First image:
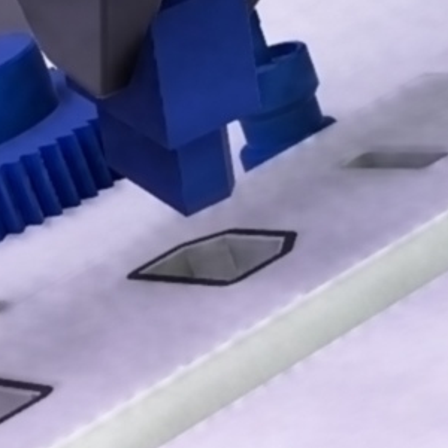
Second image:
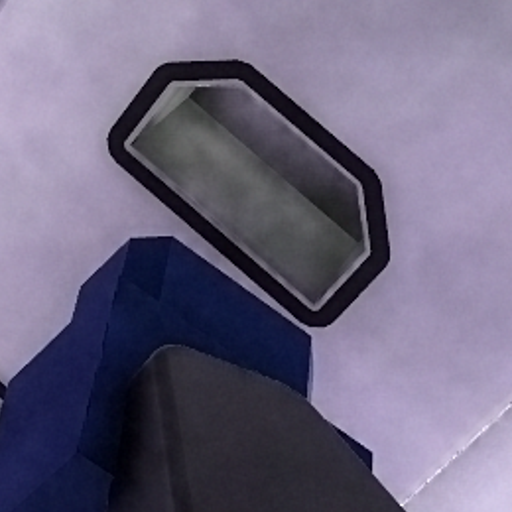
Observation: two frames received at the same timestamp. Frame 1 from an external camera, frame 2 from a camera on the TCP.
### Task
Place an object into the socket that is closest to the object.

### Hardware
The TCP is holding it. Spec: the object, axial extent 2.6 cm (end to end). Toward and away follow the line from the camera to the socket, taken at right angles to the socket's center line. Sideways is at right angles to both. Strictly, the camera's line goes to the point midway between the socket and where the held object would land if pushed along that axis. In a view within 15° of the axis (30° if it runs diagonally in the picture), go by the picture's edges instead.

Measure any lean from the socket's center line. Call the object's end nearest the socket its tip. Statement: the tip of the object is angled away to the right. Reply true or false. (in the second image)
false
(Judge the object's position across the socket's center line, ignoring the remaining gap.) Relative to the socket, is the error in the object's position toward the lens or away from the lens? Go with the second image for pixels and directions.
Away from the lens
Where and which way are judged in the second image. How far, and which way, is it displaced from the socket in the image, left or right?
3.8 mm right
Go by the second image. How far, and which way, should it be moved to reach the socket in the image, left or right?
3.8 mm left
